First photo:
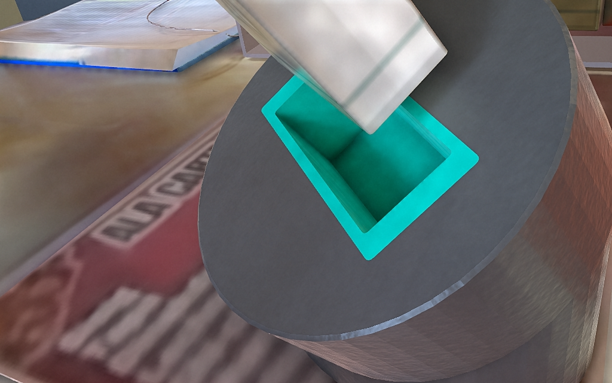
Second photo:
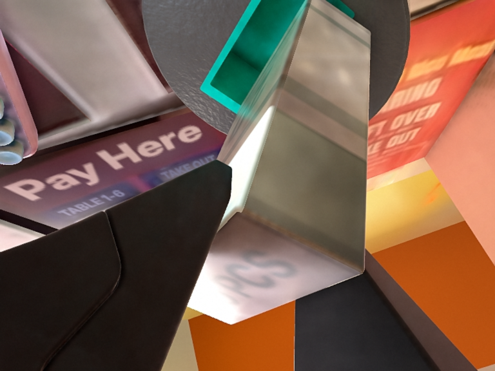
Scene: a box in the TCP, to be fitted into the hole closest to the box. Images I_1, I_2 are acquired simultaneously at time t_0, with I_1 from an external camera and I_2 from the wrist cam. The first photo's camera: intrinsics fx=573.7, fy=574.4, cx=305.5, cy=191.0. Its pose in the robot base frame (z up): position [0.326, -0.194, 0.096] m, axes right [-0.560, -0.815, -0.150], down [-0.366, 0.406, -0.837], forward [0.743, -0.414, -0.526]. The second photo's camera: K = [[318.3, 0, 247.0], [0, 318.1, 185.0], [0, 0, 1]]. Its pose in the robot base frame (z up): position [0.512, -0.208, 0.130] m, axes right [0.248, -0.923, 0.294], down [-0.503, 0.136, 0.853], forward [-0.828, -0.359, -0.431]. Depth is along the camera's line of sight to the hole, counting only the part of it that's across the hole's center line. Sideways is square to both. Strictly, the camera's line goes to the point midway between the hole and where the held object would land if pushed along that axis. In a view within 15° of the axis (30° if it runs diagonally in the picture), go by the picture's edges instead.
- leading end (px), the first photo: (350, 57)
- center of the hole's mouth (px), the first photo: (349, 129)
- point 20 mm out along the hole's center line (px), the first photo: (302, 83)
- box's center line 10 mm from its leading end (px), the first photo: (325, 30)
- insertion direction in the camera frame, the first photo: [0.59, 0.46, 0.67]
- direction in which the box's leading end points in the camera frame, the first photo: [0.62, 0.50, 0.61]
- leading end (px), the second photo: (295, 76)
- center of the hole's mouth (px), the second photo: (263, 58)
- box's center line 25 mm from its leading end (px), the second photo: (283, 116)
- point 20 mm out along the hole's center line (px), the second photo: (250, 88)
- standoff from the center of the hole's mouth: 9.5 mm
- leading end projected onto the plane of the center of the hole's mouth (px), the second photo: (300, 62)
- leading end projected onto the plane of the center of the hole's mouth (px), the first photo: (369, 80)
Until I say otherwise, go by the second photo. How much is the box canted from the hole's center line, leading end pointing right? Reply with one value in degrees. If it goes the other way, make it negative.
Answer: -1
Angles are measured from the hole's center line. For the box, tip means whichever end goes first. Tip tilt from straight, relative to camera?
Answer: 4° away from the camera.
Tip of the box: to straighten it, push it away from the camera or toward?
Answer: Toward
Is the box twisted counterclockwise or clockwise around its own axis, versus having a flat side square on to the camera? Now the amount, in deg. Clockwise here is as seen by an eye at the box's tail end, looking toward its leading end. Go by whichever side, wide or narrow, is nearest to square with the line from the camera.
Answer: 18 deg clockwise
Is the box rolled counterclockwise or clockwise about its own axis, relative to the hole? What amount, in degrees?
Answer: 5 deg counterclockwise
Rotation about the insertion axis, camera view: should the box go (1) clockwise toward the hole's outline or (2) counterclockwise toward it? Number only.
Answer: 1
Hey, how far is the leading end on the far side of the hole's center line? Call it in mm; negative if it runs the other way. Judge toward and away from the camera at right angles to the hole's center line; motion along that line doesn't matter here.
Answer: -4.8
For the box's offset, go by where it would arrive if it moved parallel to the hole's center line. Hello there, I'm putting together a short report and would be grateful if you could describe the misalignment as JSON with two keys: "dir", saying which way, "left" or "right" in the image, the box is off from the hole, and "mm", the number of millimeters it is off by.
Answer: {"dir": "right", "mm": 14.1}
